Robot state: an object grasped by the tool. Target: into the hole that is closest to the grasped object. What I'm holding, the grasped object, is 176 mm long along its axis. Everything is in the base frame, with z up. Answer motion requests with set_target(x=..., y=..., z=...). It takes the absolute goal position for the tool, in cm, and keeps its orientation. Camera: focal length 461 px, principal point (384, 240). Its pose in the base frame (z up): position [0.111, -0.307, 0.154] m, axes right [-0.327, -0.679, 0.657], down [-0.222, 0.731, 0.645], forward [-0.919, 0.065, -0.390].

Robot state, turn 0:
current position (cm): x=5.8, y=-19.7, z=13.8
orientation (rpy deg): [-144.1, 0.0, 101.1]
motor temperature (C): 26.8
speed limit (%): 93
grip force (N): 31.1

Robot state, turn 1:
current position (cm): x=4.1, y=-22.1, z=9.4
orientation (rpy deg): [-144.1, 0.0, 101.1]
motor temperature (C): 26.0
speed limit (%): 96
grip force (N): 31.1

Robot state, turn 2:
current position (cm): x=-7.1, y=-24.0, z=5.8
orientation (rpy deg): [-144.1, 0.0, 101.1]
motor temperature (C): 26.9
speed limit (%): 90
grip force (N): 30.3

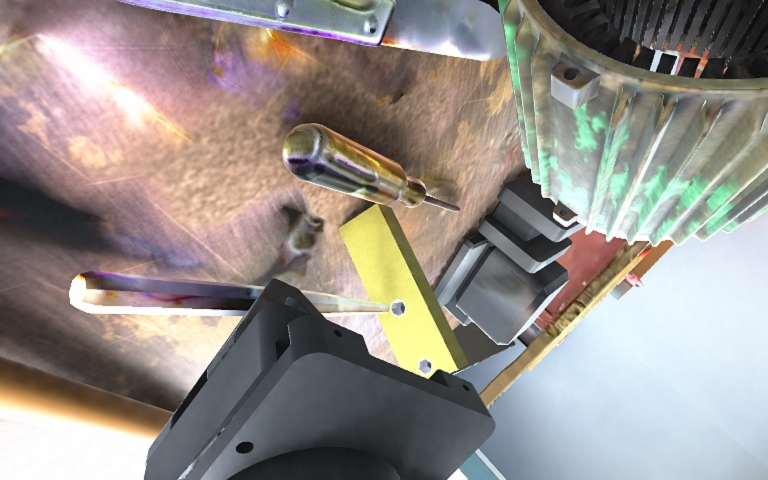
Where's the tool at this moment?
x=-7.1, y=-24.0, z=5.8
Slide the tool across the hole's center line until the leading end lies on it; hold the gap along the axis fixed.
set_target(x=-7.0, y=-24.3, z=6.1)
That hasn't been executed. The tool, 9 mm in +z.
set_target(x=-7.1, y=-24.0, z=6.7)
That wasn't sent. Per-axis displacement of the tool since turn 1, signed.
x=-11.2, y=-1.9, z=-3.6
